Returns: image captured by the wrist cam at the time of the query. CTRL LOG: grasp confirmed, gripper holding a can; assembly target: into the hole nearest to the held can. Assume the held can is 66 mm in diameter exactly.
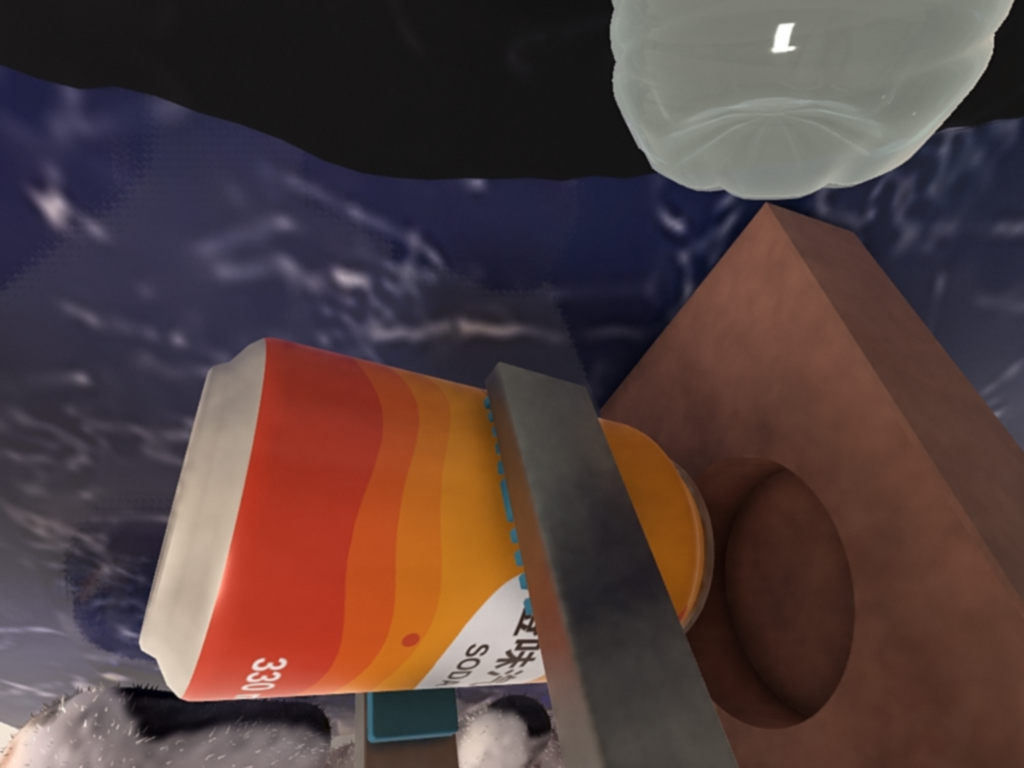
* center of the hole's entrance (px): (739, 580)
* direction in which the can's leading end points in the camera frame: [0.85, 0.22, 0.49]
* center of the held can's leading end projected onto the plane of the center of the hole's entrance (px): (700, 551)
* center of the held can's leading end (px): (636, 545)
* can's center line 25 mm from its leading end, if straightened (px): (557, 538)

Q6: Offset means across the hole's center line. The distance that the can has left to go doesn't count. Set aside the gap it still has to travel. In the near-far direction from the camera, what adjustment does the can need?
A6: Move it nearer the camera.

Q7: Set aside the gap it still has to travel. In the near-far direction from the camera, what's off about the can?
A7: It's too far from the camera.
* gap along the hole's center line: 21.9 mm

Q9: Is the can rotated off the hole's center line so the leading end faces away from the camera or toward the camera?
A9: away

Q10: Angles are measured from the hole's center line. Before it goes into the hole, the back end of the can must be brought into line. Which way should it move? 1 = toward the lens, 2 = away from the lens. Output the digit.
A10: 2
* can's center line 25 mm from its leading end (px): (567, 538)
